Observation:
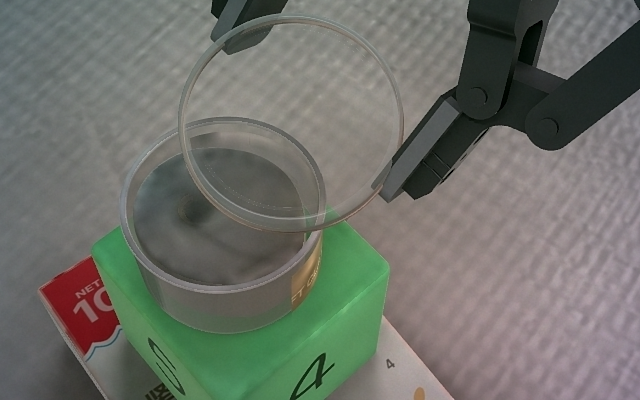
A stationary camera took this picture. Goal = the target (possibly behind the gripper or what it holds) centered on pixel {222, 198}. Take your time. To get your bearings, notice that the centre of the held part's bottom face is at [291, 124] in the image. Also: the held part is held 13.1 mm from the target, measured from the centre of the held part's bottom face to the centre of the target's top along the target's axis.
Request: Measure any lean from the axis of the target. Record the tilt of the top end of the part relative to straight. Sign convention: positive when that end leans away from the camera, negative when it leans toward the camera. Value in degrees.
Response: -19°

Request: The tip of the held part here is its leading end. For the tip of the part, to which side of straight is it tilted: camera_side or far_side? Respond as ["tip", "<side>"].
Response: ["tip", "far_side"]

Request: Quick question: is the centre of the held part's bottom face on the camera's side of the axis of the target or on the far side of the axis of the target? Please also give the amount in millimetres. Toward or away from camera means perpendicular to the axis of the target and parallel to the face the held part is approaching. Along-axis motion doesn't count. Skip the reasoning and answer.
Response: far side, 14 mm

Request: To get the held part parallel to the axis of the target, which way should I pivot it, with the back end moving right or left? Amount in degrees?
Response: right, 5°

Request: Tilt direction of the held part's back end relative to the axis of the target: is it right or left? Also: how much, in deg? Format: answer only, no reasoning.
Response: left, 5°

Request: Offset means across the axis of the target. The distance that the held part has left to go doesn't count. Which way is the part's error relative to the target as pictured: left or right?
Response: Right

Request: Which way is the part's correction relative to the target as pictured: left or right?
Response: Left
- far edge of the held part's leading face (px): [278, 20]
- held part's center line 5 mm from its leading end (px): [290, 118]
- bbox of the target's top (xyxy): [118, 115, 327, 292]
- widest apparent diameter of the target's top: 210 px
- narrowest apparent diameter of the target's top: 176 px
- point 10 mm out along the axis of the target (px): [220, 178]
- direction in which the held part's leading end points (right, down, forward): [0.04, 0.22, 0.97]
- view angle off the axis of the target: 32°
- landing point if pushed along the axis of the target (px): [291, 150]
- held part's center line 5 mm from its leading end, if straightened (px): [291, 113]
